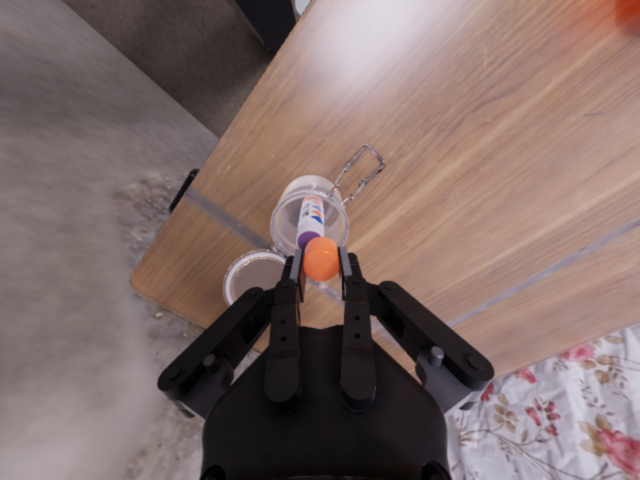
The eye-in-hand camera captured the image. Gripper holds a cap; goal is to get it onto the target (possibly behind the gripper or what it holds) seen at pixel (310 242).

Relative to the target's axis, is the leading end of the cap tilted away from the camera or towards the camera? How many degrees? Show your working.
If it were straight, the cap would be seen about 33° from end-on
It's seen about 27° from end-on
Its tail end leans 33 - 27 = 6° towards the camera, so its leading end points away from the camera
Answer: 6° away
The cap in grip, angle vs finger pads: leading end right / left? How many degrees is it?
0°
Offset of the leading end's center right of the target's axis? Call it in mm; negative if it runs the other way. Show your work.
Leading end at (321, 251), target at (310, 242)
Gap along the axis ≈ 13.9 mm
Pushed straight on, it lands at (321, 242)
Its miss has a component of 11.3 px right
Scale that way ≈ 1.12 px/mm
Offset = 11.3 / 1.12 = 10.1 mm
Answer: 10.1
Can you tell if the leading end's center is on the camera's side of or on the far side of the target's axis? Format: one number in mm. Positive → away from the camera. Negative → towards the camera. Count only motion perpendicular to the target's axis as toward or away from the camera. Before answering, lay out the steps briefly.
Leading end at (321, 251), target at (310, 242)
Gap along the axis ≈ 13.9 mm
Pushed straight on, it lands at (321, 242)
Its miss has a component of 0.1 px away from the camera
Scale that way ≈ 0.96 px/mm
Offset = 0.1 / 0.96 = 0.1 mm
Answer: 0.1
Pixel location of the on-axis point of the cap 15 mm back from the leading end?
(321, 260)
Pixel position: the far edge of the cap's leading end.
(320, 265)
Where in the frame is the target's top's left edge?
(295, 242)
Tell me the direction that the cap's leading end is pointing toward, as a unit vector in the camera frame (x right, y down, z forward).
[0.01, -0.41, 0.91]
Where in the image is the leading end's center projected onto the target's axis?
(309, 251)
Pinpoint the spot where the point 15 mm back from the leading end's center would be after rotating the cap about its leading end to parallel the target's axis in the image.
(321, 262)
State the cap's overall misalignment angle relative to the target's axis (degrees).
6
